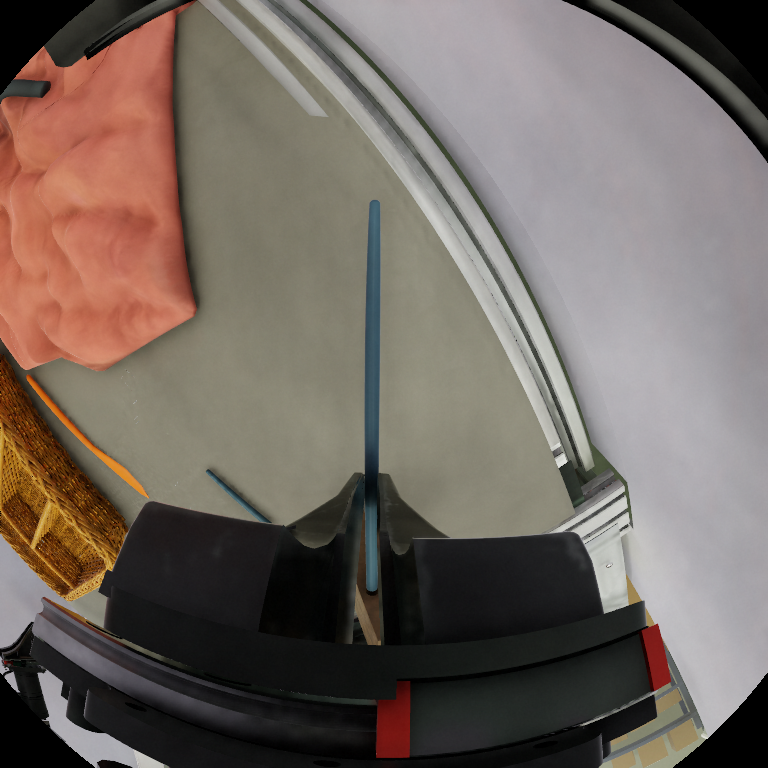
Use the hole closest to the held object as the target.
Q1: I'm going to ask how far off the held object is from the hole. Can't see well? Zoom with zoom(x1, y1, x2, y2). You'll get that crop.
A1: zoom(330, 530, 430, 630)
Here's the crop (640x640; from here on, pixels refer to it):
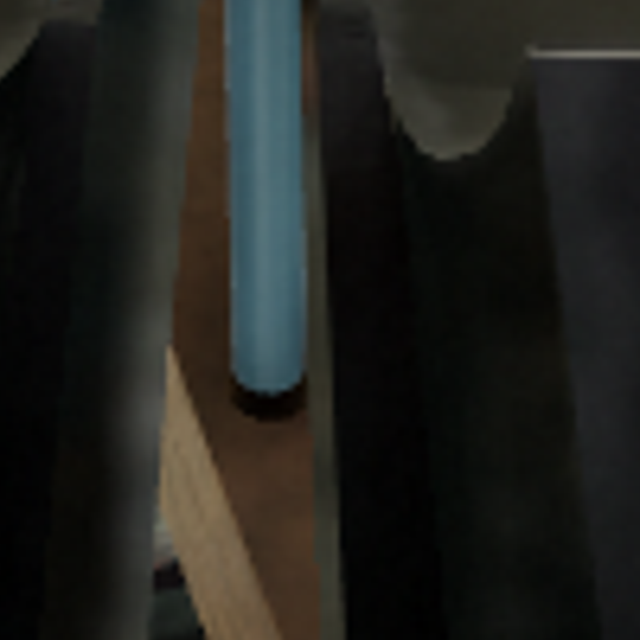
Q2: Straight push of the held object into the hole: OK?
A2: Yes. It's lined up and straight, so push it straight in.
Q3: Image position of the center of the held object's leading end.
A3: (268, 370)
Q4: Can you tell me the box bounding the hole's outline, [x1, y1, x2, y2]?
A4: [225, 350, 315, 421]
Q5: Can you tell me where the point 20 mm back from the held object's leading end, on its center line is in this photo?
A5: (268, 247)
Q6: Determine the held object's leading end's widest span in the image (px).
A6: 71
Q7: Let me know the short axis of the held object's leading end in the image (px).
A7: 55
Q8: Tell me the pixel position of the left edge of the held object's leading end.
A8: (233, 370)
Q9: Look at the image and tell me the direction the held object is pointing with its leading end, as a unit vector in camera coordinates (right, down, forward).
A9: [-0.02, 0.94, 0.35]
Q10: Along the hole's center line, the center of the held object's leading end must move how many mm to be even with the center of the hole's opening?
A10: 2.8 mm
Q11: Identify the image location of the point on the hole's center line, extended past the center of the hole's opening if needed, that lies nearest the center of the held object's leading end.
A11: (270, 370)
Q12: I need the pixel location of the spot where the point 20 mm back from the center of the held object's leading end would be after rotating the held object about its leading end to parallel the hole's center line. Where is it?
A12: (270, 252)
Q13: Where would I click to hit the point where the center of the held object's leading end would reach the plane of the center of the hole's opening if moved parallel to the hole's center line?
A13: (268, 385)
